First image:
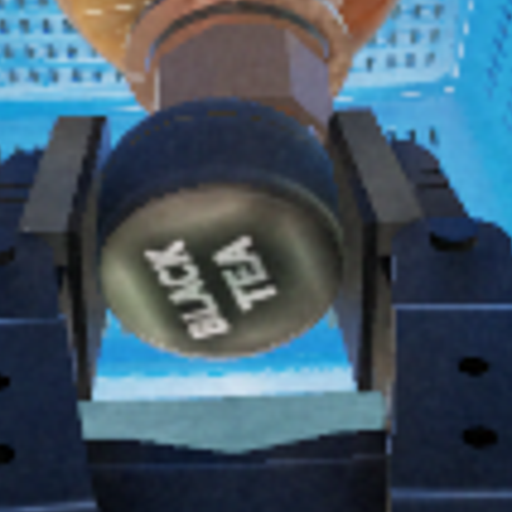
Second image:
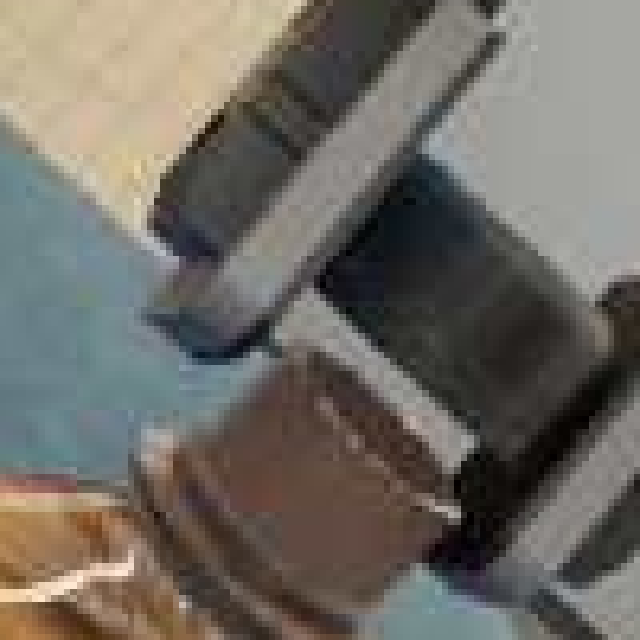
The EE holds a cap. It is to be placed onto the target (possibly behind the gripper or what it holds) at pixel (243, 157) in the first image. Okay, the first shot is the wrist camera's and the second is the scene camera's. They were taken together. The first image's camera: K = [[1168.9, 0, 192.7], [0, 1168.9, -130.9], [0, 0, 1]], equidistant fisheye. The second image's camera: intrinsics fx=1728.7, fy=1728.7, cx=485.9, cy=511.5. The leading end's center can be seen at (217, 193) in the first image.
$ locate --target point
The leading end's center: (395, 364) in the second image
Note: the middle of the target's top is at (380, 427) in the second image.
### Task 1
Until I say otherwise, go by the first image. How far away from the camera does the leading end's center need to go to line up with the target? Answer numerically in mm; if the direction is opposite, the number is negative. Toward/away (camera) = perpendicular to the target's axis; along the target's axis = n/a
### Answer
-0.1
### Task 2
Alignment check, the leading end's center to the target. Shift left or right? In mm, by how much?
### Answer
3.6 mm right
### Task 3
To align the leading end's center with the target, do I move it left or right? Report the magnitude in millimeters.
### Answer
3.6 mm right
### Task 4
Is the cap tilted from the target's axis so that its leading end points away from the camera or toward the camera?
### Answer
Away
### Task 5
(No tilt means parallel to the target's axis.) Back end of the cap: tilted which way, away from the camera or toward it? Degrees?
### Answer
Toward the camera, 12°
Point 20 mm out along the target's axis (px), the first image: (251, 283)
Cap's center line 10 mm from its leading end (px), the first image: (219, 245)
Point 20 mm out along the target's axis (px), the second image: (526, 286)
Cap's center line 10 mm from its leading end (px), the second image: (465, 288)
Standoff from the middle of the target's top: 5.8 mm
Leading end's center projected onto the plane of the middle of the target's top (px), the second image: (354, 404)
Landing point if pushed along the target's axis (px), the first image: (215, 159)
